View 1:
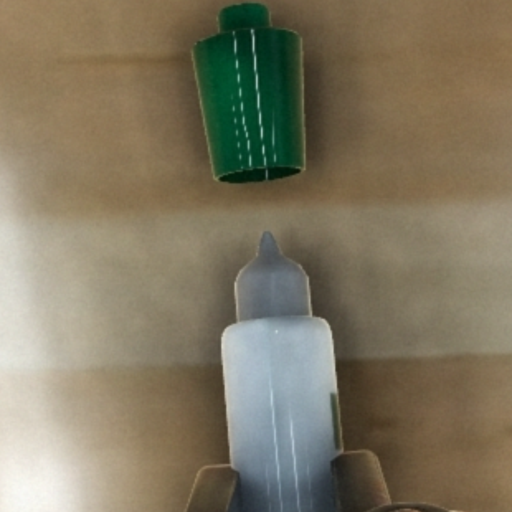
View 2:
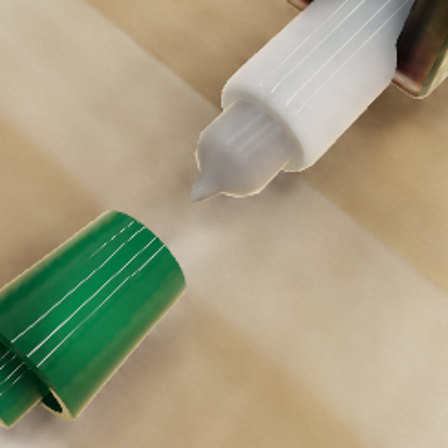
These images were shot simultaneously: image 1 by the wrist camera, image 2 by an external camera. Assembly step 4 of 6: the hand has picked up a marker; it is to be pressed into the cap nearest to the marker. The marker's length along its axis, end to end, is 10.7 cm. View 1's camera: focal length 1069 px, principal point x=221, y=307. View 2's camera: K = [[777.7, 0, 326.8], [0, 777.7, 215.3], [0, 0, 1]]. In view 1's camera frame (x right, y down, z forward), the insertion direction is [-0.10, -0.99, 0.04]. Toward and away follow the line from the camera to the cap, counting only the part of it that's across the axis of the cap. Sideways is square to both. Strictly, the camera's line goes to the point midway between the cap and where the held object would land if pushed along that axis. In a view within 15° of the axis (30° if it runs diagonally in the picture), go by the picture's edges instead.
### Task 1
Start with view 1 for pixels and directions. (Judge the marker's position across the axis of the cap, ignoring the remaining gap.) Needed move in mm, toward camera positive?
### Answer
-1.7 mm
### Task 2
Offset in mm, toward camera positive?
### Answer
1.7 mm
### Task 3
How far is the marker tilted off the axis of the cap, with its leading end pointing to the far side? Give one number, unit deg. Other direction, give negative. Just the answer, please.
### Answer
7
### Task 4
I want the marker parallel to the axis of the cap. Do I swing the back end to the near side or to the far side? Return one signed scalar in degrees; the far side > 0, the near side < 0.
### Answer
7
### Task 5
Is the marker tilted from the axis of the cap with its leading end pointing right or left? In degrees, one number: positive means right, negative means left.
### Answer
1
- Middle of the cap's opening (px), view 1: x=259, y=174
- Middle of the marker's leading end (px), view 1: x=266, y=231
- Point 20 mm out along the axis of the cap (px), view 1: x=272, y=296
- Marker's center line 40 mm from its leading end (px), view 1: x=288, y=482
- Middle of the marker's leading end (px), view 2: x=192, y=200
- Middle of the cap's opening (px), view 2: x=145, y=252
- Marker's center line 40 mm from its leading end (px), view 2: x=361, y=33
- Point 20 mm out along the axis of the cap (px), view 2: x=240, y=164
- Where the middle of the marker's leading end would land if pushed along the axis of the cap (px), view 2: x=143, y=245
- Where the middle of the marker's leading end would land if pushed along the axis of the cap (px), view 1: x=260, y=173
